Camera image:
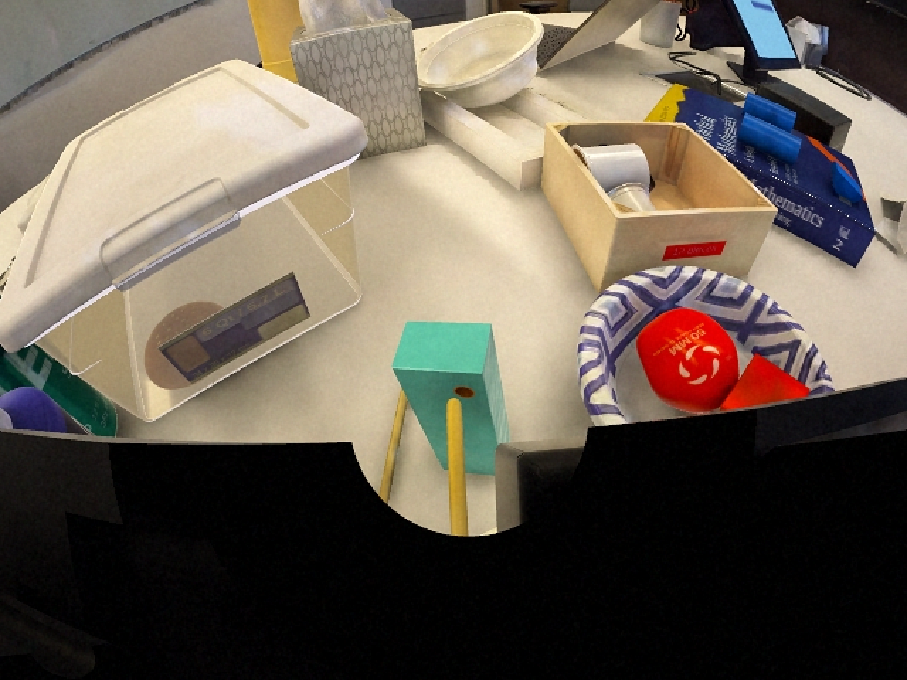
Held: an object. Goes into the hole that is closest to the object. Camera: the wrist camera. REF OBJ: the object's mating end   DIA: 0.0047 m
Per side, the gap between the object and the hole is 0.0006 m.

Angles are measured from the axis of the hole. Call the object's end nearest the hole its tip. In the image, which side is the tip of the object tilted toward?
Left
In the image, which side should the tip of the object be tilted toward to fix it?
Right
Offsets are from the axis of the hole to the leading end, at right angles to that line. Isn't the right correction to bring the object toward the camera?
No
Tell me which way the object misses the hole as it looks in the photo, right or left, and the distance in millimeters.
Left, 2.7 millimeters
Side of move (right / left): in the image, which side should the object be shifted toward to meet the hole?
Right
